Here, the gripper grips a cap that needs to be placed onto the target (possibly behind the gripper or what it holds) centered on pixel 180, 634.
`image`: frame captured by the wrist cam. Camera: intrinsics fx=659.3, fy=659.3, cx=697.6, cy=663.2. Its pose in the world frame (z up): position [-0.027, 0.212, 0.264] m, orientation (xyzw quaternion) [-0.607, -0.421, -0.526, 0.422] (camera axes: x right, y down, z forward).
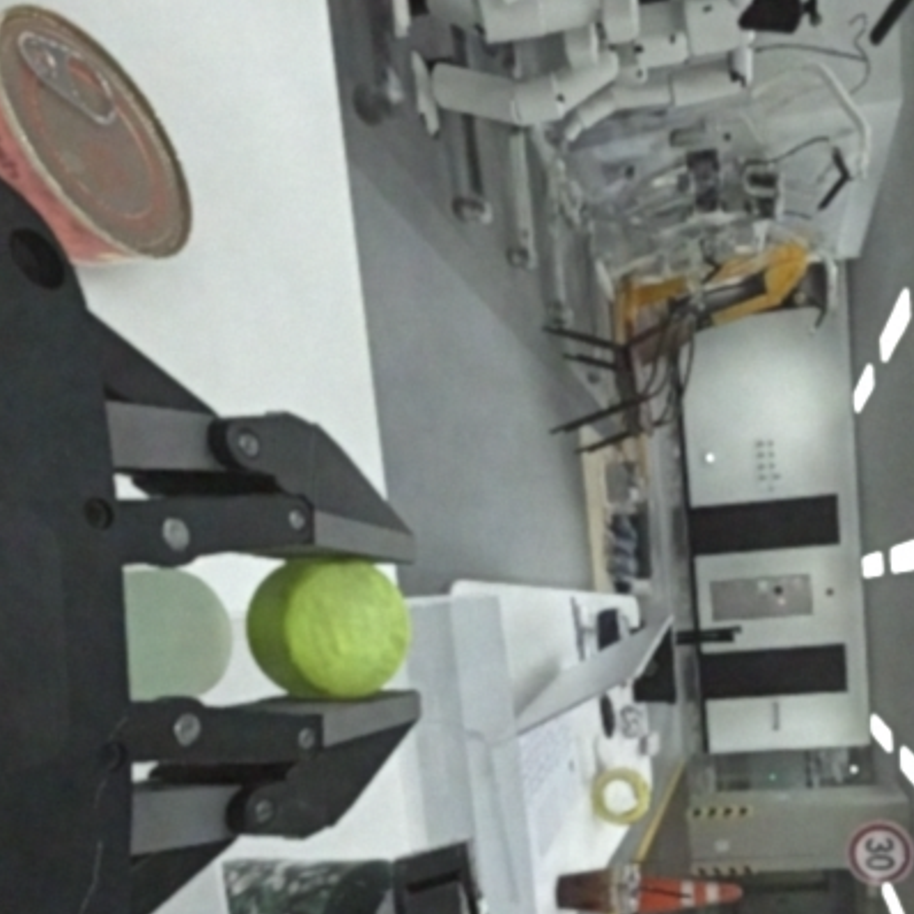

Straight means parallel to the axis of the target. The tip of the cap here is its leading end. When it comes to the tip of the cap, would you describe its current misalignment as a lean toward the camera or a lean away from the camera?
Away

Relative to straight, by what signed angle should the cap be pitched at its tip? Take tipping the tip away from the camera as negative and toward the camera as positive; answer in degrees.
+22°

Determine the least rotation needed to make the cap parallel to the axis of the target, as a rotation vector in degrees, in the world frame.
[-22, 2, 0]

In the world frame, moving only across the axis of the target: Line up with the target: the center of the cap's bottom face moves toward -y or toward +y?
-y

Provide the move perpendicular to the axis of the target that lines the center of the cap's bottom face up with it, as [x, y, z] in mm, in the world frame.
[-4.0, -15.0, 0.0]

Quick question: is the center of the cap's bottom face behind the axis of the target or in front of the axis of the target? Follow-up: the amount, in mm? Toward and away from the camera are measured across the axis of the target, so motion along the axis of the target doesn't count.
Behind, 15 mm

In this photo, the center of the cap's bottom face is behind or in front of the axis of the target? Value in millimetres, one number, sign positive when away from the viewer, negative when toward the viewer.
15

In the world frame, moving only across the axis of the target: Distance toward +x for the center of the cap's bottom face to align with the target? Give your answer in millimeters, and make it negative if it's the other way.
-4

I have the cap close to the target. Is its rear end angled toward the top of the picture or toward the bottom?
Bottom

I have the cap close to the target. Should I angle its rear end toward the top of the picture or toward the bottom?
Top
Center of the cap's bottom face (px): (319, 628)
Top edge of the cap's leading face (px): (311, 556)
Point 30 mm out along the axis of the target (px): (324, 622)
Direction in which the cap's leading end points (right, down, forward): [-0.89, -0.01, 0.45]
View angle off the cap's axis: 33°
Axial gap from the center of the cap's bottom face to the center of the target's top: 18 mm
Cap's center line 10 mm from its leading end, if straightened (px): (363, 625)
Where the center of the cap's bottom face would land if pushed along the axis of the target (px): (241, 634)
